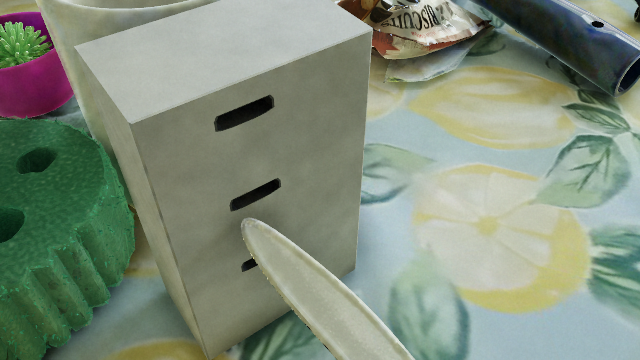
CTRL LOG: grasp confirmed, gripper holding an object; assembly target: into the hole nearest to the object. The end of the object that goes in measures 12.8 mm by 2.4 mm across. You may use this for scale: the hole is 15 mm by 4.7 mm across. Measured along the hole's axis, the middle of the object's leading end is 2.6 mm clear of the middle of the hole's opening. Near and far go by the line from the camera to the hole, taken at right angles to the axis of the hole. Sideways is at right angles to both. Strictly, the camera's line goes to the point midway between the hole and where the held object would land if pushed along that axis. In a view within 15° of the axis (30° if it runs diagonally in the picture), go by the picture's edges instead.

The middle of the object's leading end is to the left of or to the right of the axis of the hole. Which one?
left
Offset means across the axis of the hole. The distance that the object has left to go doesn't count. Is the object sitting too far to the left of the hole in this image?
Yes
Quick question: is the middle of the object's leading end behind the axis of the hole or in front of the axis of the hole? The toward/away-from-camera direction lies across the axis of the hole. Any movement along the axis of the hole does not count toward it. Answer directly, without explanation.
behind
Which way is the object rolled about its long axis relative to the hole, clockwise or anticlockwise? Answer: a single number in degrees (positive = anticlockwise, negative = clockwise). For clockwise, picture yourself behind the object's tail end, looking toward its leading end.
8
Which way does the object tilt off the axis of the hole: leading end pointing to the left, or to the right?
left
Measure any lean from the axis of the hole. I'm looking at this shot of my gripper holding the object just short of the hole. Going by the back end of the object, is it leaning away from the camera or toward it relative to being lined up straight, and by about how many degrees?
Away from the camera, 13°
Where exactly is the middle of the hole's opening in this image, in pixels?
[255, 194]
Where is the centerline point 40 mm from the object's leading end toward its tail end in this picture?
[344, 328]
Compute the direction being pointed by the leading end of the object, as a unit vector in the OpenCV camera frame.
[-0.67, -0.64, 0.37]
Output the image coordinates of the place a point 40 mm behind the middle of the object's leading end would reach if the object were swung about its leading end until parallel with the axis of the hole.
[329, 327]
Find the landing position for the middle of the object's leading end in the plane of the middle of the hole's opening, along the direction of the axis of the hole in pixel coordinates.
[239, 213]
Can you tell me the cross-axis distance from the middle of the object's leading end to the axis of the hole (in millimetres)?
7 mm
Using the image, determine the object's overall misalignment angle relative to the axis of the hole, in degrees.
14 degrees
